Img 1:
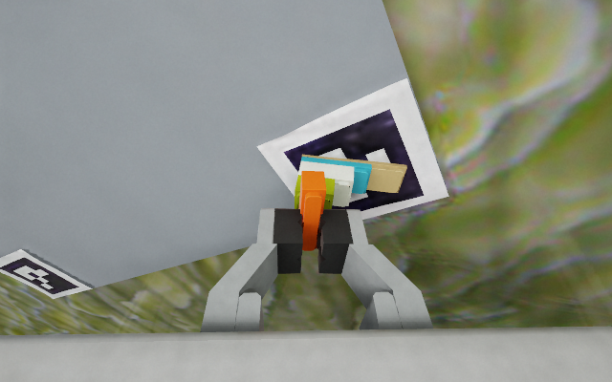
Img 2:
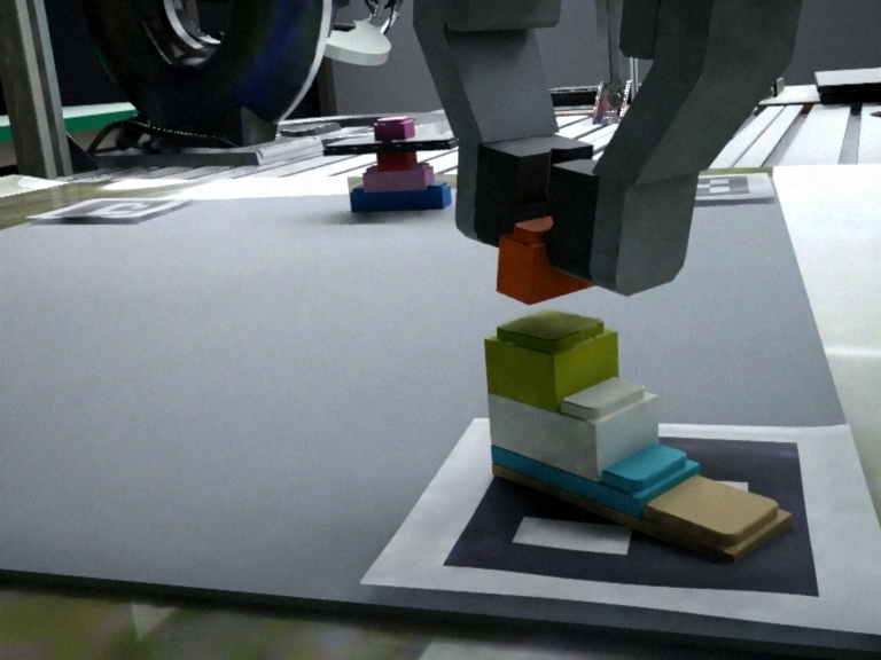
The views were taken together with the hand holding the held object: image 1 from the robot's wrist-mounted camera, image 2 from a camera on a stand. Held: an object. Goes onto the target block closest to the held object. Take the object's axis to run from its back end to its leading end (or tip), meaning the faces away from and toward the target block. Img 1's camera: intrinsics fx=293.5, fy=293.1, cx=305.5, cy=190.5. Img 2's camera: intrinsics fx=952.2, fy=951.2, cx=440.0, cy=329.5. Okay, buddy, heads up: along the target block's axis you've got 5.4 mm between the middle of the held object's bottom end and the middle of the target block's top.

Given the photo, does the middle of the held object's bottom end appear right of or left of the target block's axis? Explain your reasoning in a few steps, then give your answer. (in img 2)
Leading end at (578, 279), target block at (549, 323)
Gap along the axis ≈ 5.4 mm
Pushed straight on, it lands at (580, 310)
Its miss has a component of 30.7 px right
Scale that way ≈ 5.97 px/mm
Offset = 30.7 / 5.97 = 5.1 mm
So: right
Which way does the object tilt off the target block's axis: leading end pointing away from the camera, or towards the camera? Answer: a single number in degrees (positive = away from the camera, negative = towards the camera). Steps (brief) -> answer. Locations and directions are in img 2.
If it were straight, the object would be seen about 76° from end-on
It's seen about 71° from end-on
Its back end leans 76 - 71 = 5° towards the camera, so its leading end points away from the camera
So: +5
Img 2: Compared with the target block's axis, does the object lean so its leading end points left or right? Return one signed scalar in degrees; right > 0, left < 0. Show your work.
Leading end at (578, 279)
10 mm back along its center line: (584, 223)
If it were straight, that would be at (576, 221)
The difference has a component of 7.9 px right
At about 6.06 px/mm, that's 7.9 / 6.06 = 1.3 mm
Its back end leans asin(1.3 / 10) = 7° that way, so its leading end points left
So: -7
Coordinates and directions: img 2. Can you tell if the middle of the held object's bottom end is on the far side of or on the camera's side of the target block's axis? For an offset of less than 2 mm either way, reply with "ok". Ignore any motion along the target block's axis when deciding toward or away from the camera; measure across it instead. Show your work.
Img 2: leading end at (578, 279), target block at (549, 323)
Img 1: leading end at (309, 203), target block at (312, 209)
Let g be the gap along the axis, d the offset away from img 2's camera, and s the offset to the right in img 2
s ≈ 5.1 mm
In img 2 it looks 7.2 mm out along the axis: 0.96 g + 0.29 d = 7.2
In img 1 it looks -1.5 mm across the axis (right is positive): -0.7 d + 0.71 s = -1.5
Solving: g = 5.3 mm, d = 7.3 mm
So: far side
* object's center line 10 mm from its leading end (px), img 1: (310, 223)
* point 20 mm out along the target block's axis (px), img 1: (306, 248)
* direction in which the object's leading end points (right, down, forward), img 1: [-0.04, -0.68, 0.73]
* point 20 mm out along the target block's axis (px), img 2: (543, 203)
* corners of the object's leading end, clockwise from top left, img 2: (495, 291), (621, 257), (655, 268), (529, 306)
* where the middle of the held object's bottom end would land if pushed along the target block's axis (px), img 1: (311, 193)
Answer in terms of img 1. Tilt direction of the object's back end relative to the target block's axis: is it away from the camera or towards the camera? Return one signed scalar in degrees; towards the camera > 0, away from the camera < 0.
+1
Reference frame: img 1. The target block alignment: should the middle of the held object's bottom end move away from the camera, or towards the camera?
away
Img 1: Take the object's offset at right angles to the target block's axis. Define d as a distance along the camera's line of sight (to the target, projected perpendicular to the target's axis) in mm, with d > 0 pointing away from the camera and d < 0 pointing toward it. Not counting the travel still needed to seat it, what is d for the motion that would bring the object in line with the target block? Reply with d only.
8.8
